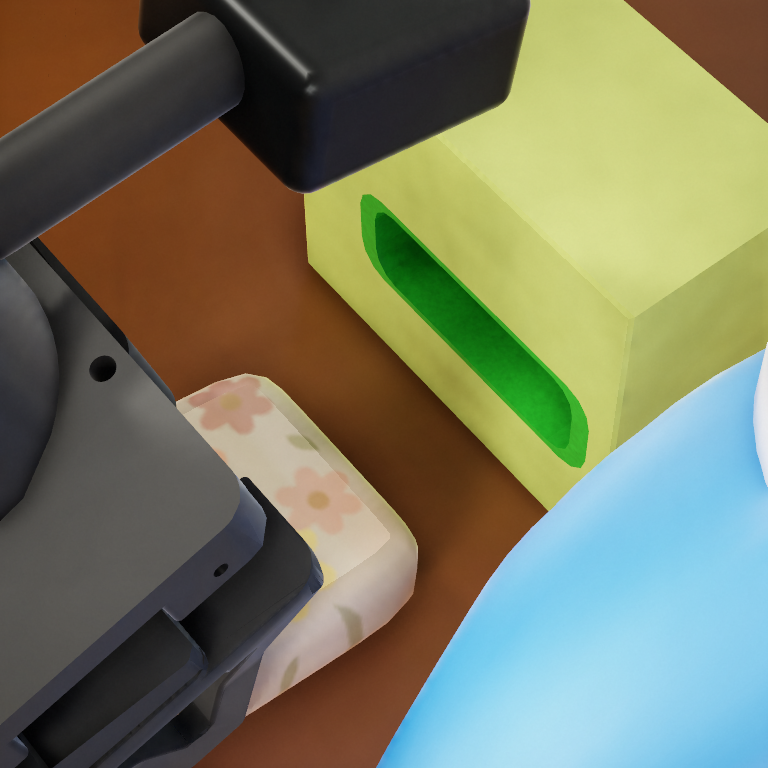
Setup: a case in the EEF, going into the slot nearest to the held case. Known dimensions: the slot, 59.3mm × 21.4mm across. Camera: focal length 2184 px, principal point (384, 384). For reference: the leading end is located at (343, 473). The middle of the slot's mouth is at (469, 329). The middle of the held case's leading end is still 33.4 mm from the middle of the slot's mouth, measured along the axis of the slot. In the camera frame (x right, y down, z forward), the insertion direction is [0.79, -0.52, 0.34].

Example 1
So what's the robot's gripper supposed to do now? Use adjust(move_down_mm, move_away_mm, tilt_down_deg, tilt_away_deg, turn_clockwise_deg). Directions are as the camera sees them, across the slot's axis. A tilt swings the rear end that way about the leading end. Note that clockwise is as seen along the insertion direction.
adjust(-9.8, -12.8, 3, 7, 0)

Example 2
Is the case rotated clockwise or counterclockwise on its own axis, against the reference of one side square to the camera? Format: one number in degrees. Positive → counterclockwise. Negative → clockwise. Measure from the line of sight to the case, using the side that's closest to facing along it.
+28
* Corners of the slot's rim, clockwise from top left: (374, 200), (574, 398), (567, 460), (375, 266)
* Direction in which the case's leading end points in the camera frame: [0.78, -0.45, 0.45]
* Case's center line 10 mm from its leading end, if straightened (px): (301, 501)
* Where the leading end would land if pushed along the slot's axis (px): (476, 384)
